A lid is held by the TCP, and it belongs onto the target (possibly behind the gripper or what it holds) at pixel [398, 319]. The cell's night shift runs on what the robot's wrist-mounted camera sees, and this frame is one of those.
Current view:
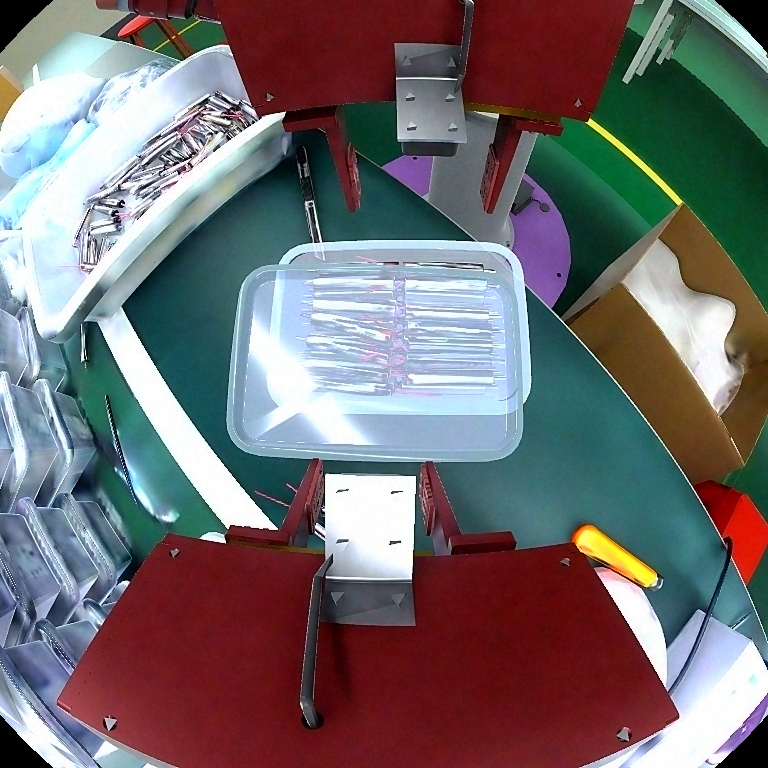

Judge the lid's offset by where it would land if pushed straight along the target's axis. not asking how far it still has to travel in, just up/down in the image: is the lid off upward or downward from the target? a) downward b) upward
a

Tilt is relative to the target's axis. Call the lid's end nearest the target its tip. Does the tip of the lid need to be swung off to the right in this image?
Yes.

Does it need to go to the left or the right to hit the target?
right

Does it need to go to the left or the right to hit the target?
right
